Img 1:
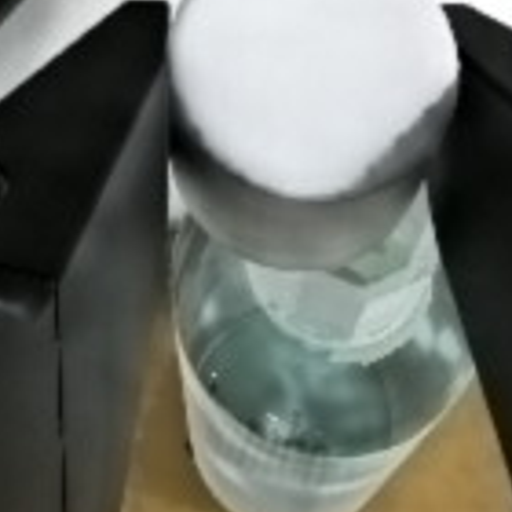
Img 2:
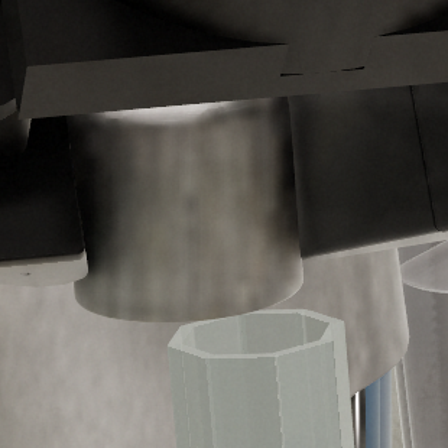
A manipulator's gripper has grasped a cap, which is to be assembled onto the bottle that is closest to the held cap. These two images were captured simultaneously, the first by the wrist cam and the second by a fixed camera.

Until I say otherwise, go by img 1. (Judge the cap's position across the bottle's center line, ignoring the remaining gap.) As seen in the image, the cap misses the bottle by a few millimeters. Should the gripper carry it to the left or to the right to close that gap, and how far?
To the right, 7 mm
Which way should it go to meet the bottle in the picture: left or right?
Right
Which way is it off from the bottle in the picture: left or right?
Left
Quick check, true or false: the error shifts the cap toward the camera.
False
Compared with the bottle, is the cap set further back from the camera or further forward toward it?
Further back
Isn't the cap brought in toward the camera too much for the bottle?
No
